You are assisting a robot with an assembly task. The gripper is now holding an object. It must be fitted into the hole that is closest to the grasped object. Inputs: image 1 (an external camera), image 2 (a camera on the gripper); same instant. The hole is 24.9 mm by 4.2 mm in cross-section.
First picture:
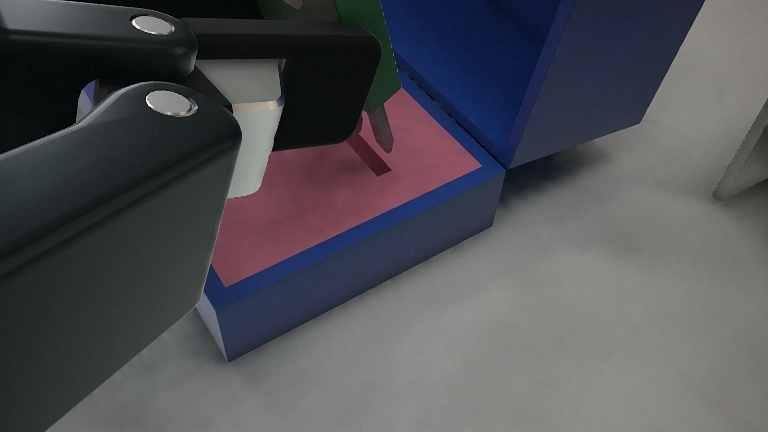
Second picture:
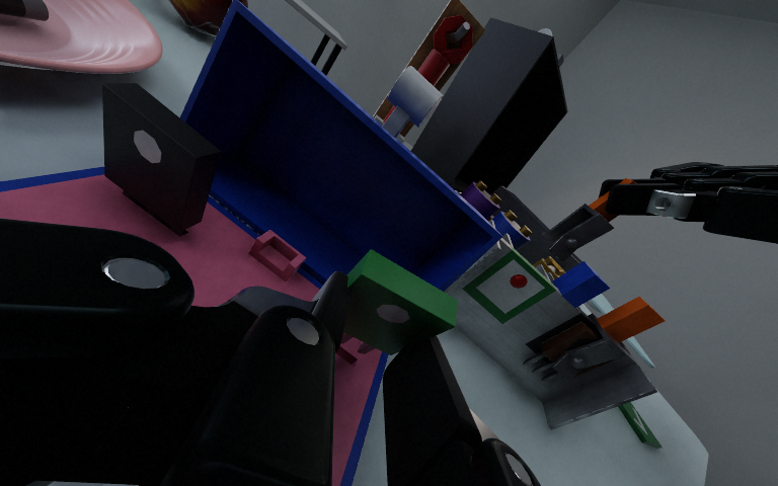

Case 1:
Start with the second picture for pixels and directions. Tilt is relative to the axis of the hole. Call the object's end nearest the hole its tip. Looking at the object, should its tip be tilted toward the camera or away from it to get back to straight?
toward
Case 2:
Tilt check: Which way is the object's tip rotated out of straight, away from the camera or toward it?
The tip is rotated 15.2° away from the camera.
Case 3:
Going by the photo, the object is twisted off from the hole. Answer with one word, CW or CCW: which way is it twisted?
CCW
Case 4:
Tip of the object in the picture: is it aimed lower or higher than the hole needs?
higher
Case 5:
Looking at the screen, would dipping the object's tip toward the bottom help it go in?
Yes
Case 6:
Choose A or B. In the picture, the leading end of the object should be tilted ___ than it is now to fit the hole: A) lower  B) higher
A
